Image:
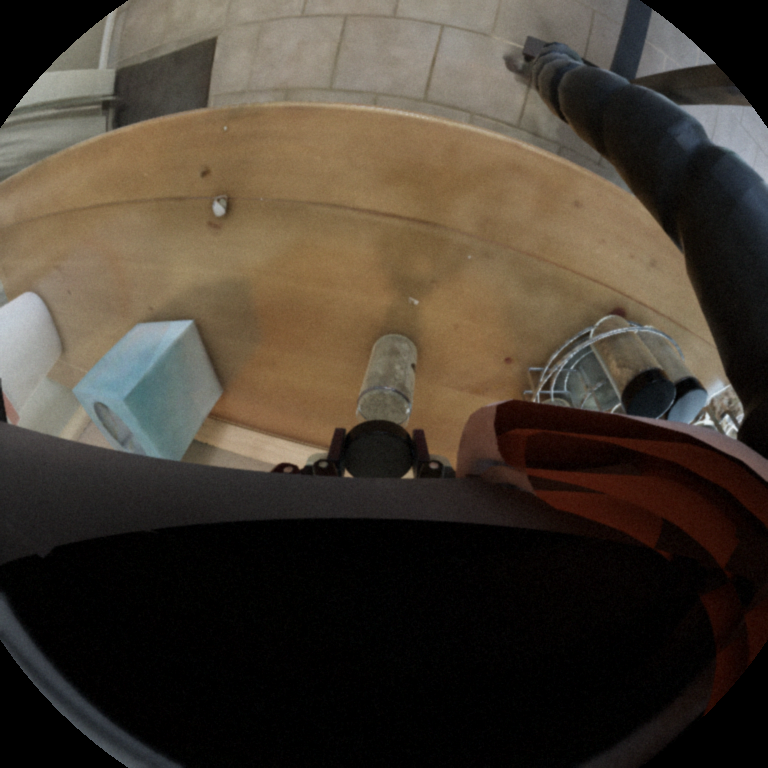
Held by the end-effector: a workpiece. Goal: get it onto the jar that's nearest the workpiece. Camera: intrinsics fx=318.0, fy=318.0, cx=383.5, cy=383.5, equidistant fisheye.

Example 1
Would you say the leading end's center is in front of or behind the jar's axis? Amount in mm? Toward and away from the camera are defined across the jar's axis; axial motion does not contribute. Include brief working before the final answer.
Leading end at x=378, y=447, jar at x=382, y=418
Gap along the axis ≈ 37.6 mm
Pushed straight on, it lands at x=386, y=406
Its miss has a component of 12.2 px toward the viewer
Scale that way ≈ 0.93 px/mm
Offset = 12.2 / 0.93 = 13.1 mm
Answer: 13.1 mm in front
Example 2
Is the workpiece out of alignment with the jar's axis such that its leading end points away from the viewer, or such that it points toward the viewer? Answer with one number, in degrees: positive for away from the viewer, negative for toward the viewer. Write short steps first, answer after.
Leading end at x=378, y=447
10 mm back along its center line: x=378, y=457
If it were straight, that would be at x=375, y=459
The difference has a component of 2.0 px toward the viewer
At about 0.92 px/mm, that's 2.0 / 0.92 = 2.2 mm
Its back end leans asin(2.2 / 10) = 13° that way, so its leading end points away from the viewer
Answer: 13
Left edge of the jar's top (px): x=355, y=413
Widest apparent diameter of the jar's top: 53 px
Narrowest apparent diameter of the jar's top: 36 px
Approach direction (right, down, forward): [0.14, -0.65, 0.75]
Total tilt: 15 degrees
